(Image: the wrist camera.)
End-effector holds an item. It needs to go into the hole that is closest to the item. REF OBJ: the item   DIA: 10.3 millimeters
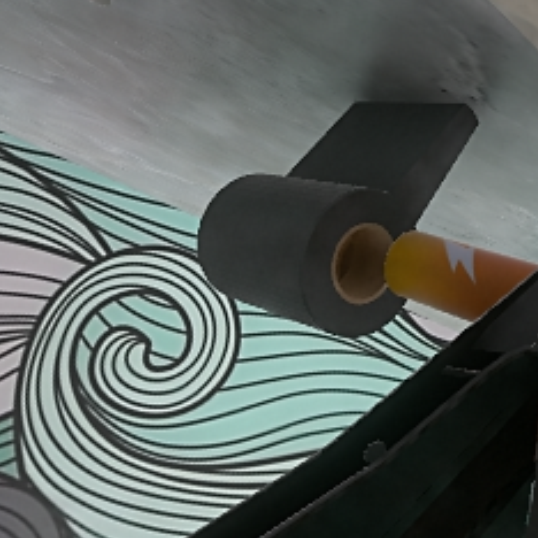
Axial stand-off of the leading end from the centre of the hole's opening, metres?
0.0061 m

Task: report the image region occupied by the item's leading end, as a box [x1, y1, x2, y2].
[381, 229, 430, 295]

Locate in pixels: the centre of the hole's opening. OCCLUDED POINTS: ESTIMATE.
[365, 263]

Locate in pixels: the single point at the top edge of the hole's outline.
[373, 228]

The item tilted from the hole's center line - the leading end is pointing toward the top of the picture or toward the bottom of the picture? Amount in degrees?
3° up

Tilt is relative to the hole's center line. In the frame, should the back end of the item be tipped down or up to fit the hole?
up

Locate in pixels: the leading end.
[406, 262]

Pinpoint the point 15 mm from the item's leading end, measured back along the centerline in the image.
[477, 285]

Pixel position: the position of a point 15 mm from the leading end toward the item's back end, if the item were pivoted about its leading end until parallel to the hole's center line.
[476, 278]

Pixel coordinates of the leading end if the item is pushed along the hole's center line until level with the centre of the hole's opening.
[381, 256]

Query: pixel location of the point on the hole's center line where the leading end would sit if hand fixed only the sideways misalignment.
[390, 269]

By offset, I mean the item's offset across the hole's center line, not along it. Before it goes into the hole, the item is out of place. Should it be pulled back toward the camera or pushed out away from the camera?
Pulled back

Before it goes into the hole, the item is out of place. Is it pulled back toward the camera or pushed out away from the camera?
Pushed out
